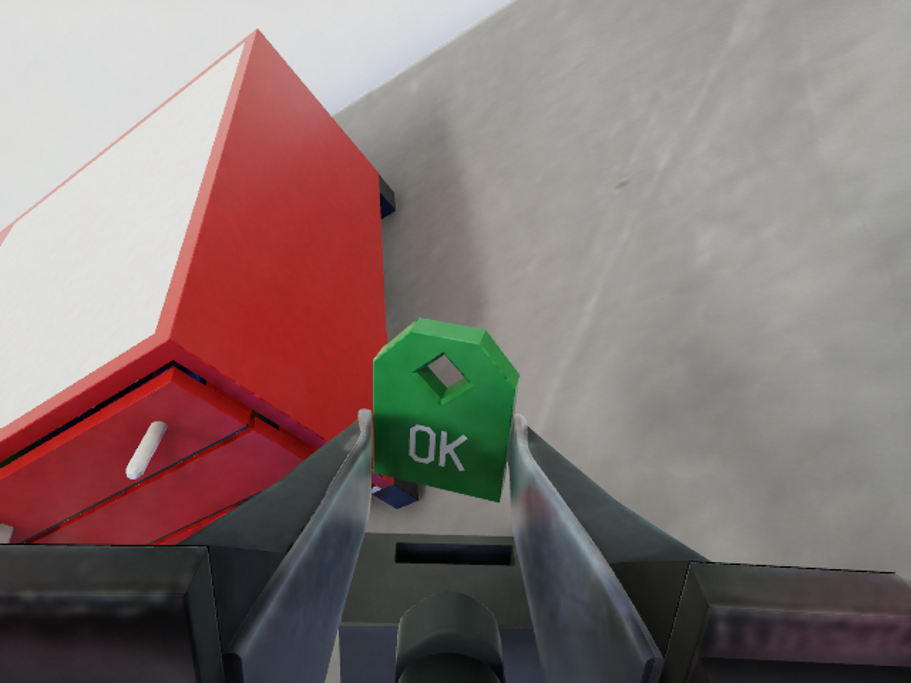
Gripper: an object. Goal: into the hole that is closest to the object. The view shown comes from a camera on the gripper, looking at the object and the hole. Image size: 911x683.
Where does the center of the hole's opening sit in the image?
[455, 553]

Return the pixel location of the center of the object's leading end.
[438, 479]

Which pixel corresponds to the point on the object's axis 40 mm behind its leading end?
[448, 329]

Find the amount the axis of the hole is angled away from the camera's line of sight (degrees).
45 degrees

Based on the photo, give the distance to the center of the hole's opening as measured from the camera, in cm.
16.6 cm

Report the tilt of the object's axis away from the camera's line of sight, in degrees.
47 degrees

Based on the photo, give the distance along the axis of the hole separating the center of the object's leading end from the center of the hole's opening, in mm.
28.2 mm

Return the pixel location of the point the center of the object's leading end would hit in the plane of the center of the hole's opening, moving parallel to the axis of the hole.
[433, 568]

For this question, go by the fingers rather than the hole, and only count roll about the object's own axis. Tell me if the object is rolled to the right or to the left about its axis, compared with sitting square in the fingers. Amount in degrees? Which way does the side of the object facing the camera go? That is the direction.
left, 15 degrees

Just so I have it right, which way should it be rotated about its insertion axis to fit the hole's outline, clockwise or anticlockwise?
Anticlockwise

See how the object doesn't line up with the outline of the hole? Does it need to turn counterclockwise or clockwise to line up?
counterclockwise

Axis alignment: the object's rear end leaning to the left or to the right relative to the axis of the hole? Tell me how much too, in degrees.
right, 1 degree

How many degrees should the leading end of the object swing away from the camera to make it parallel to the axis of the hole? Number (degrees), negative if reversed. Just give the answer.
-5

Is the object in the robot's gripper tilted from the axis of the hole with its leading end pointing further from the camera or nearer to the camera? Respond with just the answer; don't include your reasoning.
further

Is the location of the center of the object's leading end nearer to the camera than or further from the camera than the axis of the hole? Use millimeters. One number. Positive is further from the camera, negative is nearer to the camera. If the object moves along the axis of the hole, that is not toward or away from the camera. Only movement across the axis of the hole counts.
-5.5

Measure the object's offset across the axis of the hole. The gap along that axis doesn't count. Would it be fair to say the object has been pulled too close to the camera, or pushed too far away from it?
pulled
